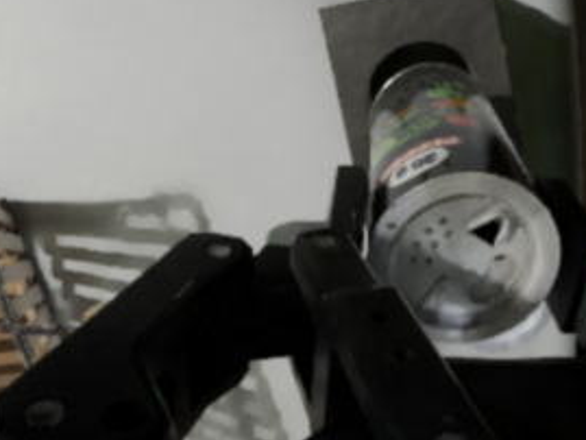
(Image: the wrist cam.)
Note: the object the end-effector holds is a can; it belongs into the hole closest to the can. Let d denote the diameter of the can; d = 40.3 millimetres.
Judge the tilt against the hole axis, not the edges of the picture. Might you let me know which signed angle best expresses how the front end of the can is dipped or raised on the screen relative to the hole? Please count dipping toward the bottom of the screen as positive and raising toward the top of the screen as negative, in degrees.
-9°

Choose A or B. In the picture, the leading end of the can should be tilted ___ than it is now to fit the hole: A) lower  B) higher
A

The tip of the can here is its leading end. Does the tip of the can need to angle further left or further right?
Further right

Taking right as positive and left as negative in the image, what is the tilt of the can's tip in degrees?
-2°

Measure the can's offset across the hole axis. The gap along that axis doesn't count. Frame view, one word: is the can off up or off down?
down

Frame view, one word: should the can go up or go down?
up
